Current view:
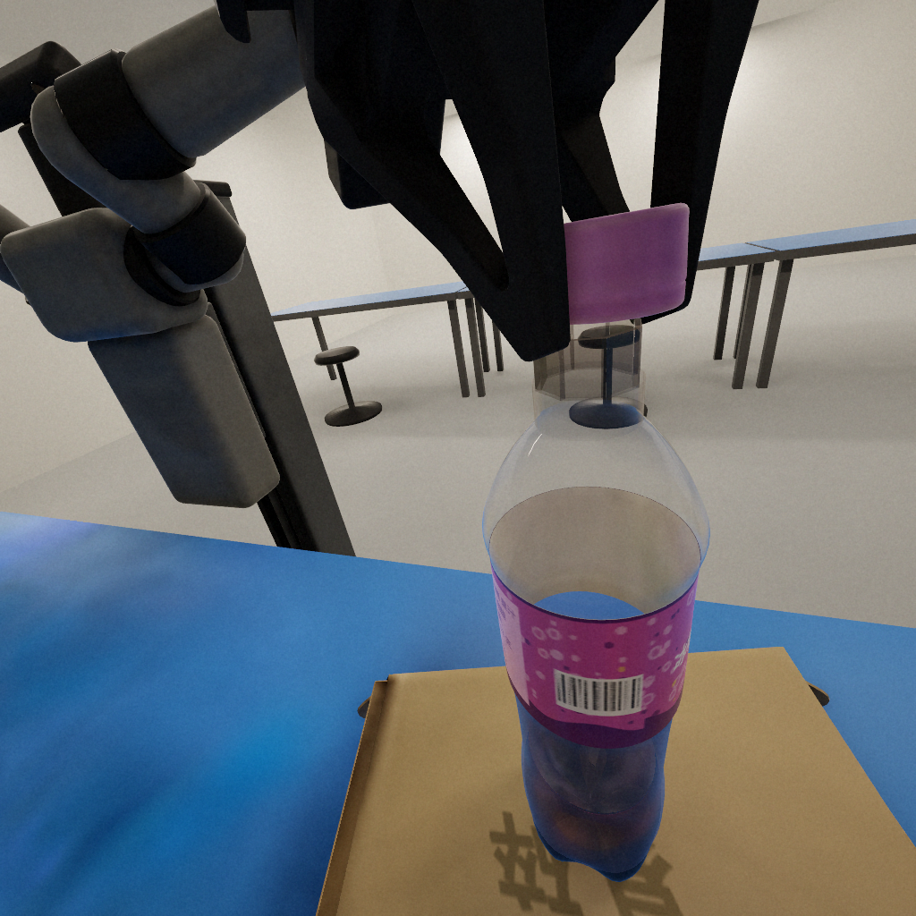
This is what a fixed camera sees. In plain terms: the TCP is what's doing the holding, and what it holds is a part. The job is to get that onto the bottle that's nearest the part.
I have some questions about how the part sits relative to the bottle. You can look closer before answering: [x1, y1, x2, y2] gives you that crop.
[460, 110, 770, 420]
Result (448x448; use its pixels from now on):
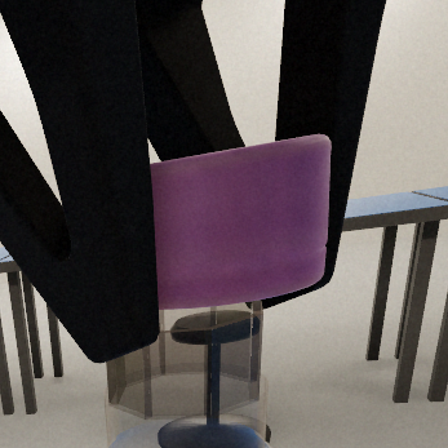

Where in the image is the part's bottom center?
[206, 286]

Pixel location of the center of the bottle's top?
[182, 313]

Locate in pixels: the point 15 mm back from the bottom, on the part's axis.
[207, 170]

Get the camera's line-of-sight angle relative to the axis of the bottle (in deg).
78 degrees

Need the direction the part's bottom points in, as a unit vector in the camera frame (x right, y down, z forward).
[0.15, 0.87, 0.46]

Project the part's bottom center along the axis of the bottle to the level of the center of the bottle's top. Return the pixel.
[206, 316]

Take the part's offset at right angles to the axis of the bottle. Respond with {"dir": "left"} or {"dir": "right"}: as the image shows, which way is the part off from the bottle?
{"dir": "right"}

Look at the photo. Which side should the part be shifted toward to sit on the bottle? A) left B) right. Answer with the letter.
A

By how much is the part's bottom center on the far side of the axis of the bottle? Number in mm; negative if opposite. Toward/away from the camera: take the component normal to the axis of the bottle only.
-3.8
